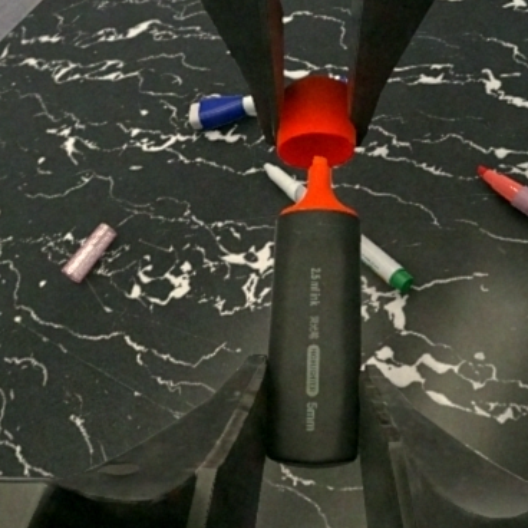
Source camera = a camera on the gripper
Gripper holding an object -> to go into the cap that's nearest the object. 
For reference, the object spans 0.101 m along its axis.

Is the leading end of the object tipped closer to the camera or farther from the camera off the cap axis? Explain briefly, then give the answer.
Leading end at (320, 156)
50 mm back along its center line: (316, 286)
If it were straight, that would be at (319, 276)
The difference has a component of 11.7 px farther from the camera
At about 1.85 px/mm, that's 11.7 / 1.85 = 6.3 mm
Its back end leans asin(6.3 / 50) = 7° that way, so its leading end points closer to the camera
Final answer: closer

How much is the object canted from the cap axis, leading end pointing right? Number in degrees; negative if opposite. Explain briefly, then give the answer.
Leading end at (320, 156)
50 mm back along its center line: (316, 286)
If it were straight, that would be at (319, 276)
The difference has a component of 3.0 px left
At about 3.37 px/mm, that's 3.0 / 3.37 = 0.9 mm
Its back end leans asin(0.9 / 50) = 1° that way, so its leading end points right
Final answer: 1
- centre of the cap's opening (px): (316, 151)
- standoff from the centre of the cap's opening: 1.0 mm
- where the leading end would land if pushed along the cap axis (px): (320, 153)
